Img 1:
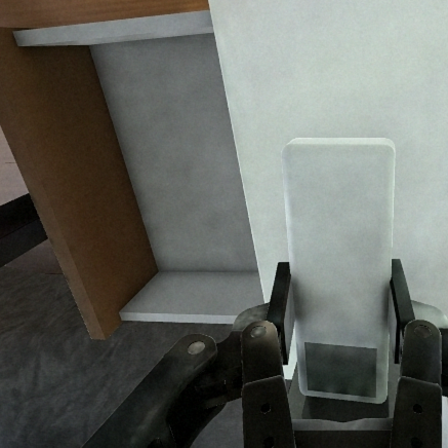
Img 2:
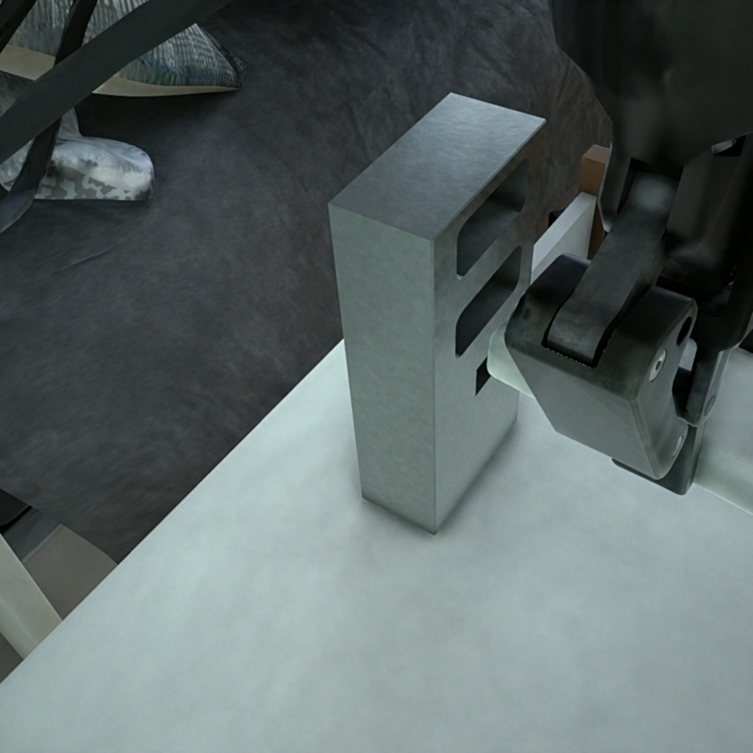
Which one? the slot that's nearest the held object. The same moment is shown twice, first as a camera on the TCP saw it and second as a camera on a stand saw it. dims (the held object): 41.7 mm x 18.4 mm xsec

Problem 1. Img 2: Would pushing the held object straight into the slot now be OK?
No. Swing the held object's back end 5° up in the image, pivoting on its leading end. Move the held object 1 mm up in the image and 1 mm toward the camera. Then slide it straight in.

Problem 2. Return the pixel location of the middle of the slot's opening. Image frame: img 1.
(345, 406)

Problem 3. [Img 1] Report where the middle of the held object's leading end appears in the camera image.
(344, 387)

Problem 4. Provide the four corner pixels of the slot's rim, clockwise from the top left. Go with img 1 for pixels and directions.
(307, 388), (388, 391), (389, 427), (299, 422)

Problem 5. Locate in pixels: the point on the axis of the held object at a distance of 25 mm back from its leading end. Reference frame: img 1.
(343, 346)

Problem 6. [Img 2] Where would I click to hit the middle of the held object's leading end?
(520, 317)

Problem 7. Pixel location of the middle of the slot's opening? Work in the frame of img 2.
(489, 300)

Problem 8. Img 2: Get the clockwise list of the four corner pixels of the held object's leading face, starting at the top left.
(556, 263), (549, 301), (482, 372), (487, 334)

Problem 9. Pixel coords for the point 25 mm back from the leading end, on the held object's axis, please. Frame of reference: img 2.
(591, 352)

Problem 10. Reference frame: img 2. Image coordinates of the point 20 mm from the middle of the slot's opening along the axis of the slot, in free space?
(547, 323)

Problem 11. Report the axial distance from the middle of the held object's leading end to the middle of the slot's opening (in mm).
11

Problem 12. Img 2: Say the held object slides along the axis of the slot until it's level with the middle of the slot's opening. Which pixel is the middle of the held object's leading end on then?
(489, 304)

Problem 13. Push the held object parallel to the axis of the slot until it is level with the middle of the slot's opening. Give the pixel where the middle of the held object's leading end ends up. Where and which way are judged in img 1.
(346, 403)

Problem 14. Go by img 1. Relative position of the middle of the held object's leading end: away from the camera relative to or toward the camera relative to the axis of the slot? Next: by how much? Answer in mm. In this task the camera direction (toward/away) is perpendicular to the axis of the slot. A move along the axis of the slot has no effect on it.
2 mm away
